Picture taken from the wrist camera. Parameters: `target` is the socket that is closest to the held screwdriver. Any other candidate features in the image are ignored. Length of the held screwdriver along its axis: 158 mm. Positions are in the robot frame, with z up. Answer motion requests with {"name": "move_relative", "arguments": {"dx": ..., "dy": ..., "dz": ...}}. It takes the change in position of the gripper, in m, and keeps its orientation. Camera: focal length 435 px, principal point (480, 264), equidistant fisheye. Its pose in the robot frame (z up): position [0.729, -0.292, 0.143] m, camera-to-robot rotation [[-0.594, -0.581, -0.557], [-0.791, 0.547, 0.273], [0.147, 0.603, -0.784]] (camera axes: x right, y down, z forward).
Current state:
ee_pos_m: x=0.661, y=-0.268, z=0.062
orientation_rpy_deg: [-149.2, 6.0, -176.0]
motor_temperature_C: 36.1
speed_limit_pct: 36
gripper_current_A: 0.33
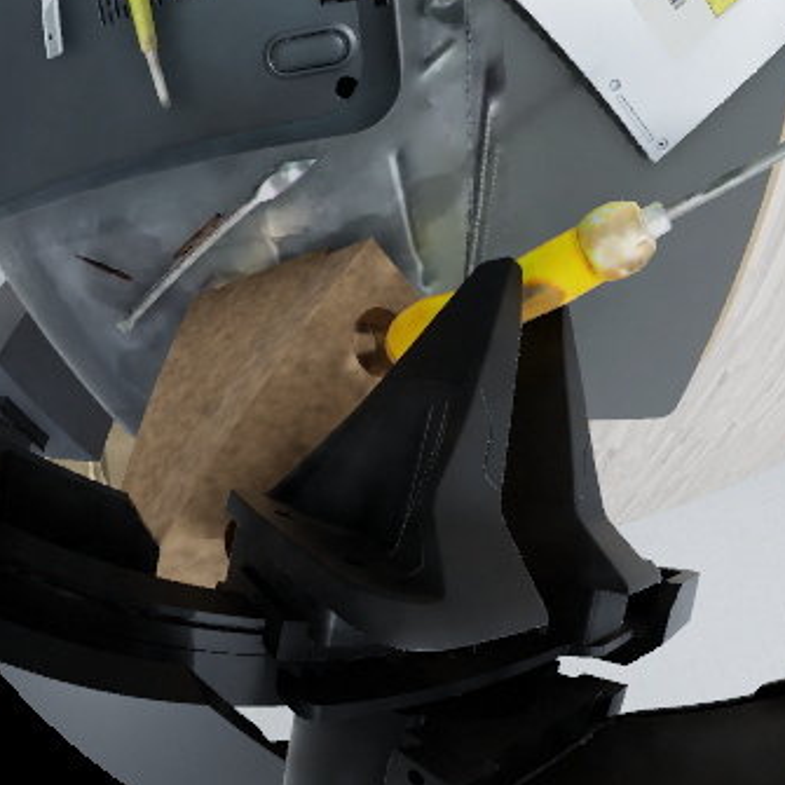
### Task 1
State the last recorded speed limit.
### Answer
36%
